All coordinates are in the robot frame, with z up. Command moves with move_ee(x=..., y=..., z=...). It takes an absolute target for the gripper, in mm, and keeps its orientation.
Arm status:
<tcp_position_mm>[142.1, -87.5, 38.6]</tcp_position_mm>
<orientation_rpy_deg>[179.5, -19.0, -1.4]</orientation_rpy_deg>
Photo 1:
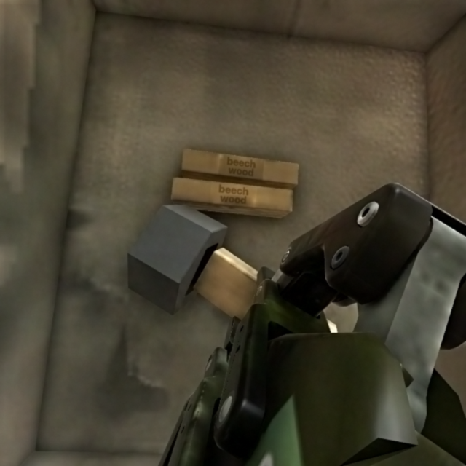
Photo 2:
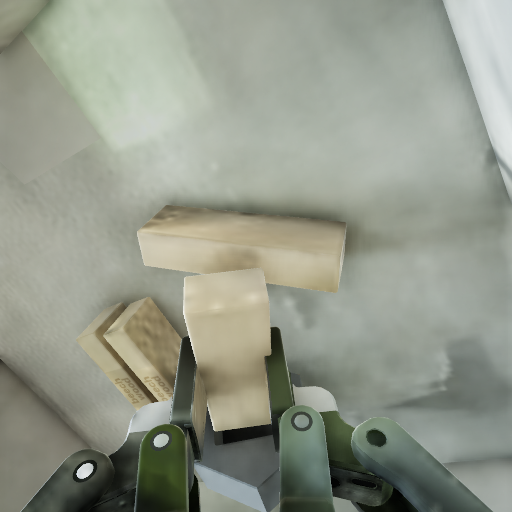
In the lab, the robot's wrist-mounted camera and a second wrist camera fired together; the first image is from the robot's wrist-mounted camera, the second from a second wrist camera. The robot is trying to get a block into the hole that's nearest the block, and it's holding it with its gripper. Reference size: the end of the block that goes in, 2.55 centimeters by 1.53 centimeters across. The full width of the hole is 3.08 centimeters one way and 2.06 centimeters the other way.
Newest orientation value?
[179.5, -19.0, -1.4]

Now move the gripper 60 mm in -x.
move_ee(x=82.1, y=-87.5, z=38.6)
